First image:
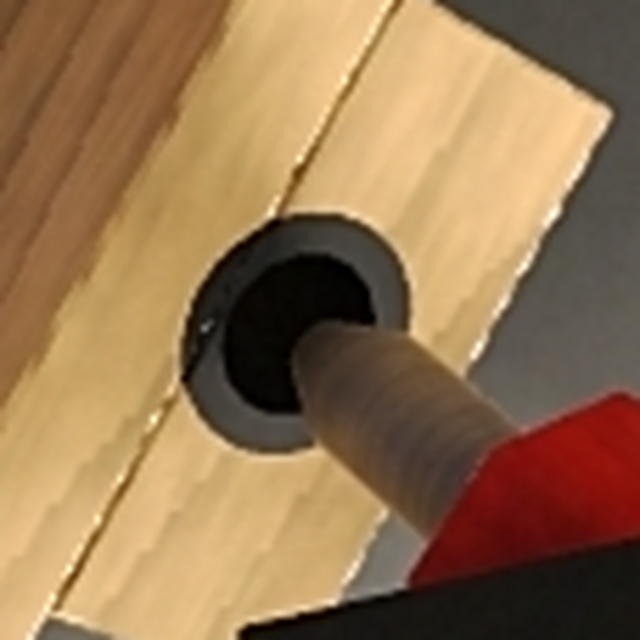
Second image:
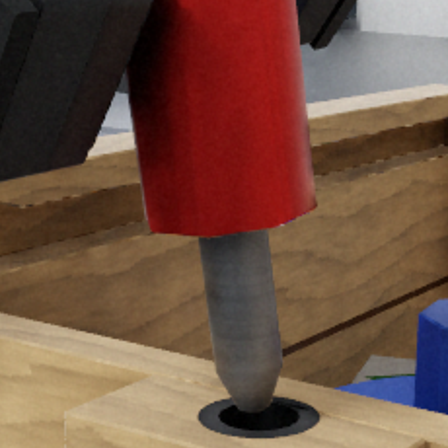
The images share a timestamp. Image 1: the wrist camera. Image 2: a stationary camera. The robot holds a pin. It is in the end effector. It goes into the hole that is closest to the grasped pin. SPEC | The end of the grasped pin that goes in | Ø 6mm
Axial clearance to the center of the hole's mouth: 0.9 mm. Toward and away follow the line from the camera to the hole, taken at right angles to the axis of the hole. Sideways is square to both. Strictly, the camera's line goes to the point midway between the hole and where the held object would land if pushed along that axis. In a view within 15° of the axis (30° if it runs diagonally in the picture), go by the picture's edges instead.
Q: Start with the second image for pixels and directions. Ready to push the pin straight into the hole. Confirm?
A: Not yet. Tilt the pin's rear end 7.6° to the right and 2.4° away from the viewer, pivoting on its leading end. Then guide it straight in.
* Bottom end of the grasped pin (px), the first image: [318, 350]
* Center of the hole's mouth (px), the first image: [299, 334]
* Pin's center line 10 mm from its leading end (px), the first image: [448, 462]
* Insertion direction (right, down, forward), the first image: [-0.62, -0.35, 0.70]
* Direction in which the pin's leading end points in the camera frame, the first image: [-0.64, -0.46, 0.62]
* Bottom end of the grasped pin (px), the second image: [254, 407]
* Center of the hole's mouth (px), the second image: [259, 416]
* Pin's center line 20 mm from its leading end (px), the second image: [227, 191]
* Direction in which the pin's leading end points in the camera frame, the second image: [0.08, 0.95, 0.29]
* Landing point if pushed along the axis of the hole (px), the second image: [254, 417]
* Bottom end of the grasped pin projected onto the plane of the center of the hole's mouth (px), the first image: [307, 342]
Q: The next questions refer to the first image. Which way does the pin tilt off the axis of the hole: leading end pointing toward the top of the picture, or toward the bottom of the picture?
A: Up
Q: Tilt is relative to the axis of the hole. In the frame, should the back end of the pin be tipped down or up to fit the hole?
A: up
